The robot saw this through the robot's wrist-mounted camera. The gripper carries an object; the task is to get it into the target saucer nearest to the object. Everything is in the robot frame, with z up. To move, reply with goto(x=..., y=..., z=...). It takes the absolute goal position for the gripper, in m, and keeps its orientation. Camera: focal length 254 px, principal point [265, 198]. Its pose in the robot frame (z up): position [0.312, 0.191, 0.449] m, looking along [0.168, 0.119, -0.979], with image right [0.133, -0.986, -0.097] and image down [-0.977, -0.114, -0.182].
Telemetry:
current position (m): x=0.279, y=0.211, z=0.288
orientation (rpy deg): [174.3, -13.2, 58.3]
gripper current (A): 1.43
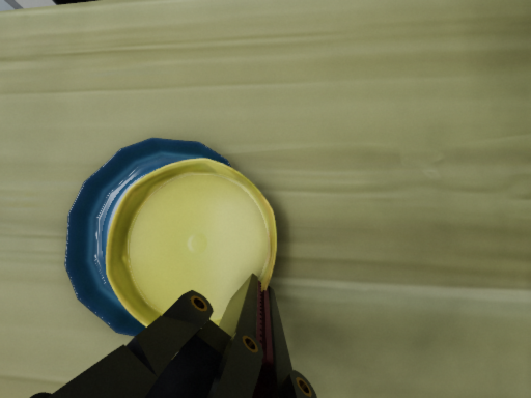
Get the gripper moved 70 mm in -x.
goto(x=0.209, y=0.211, z=0.288)
